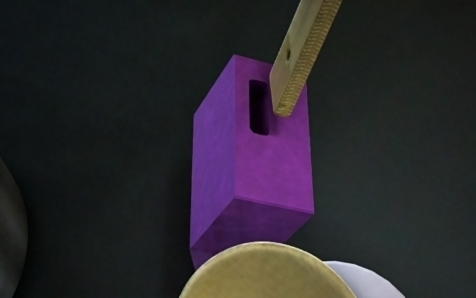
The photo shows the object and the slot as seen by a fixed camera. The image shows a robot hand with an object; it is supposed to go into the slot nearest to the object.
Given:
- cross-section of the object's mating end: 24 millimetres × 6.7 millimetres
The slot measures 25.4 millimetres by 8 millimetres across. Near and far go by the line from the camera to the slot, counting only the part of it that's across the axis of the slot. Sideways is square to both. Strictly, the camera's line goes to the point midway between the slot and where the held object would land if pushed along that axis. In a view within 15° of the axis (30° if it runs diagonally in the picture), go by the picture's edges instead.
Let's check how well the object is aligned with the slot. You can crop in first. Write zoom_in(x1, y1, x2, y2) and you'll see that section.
zoom_in(160, 0, 380, 220)
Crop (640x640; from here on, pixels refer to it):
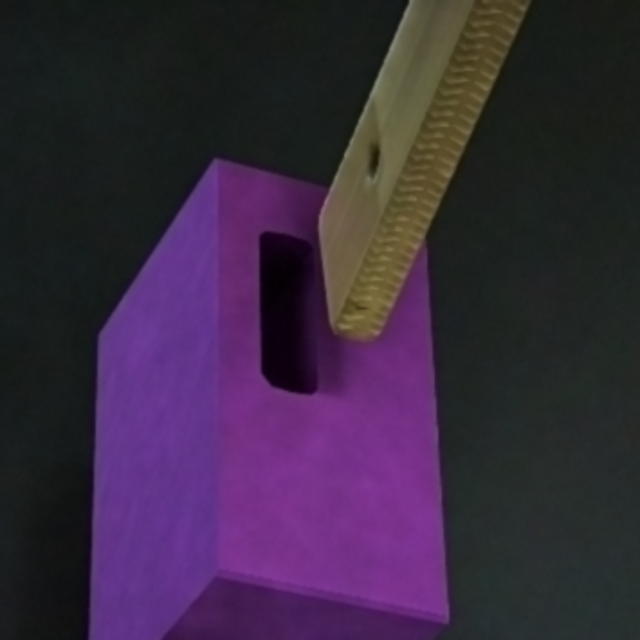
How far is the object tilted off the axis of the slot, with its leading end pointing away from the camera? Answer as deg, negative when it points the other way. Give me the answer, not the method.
-7
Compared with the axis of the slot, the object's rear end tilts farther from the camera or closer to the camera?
farther
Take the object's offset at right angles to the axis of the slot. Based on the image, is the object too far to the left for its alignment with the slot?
No
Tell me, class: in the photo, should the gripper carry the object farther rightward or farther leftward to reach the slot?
It should carry it farther leftward.
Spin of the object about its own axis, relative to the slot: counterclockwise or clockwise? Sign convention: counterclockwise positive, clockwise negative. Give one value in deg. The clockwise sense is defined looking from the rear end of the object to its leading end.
-1
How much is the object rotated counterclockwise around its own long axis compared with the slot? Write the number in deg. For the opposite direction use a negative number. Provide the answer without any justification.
-1
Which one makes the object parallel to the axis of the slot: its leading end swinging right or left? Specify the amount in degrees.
10° left
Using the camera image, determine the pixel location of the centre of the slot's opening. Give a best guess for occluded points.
(288,311)
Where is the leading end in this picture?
(343,286)
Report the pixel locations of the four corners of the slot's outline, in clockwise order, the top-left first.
(259,226), (313,241), (318,398), (261,385)
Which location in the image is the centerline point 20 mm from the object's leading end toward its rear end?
(397,170)
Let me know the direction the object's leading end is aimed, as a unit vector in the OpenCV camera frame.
[-0.30, 0.67, 0.68]
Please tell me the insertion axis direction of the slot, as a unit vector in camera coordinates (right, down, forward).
[-0.39, 0.50, 0.77]
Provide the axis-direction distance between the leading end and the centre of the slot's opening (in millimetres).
8.5
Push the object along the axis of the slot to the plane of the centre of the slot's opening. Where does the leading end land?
(315,321)
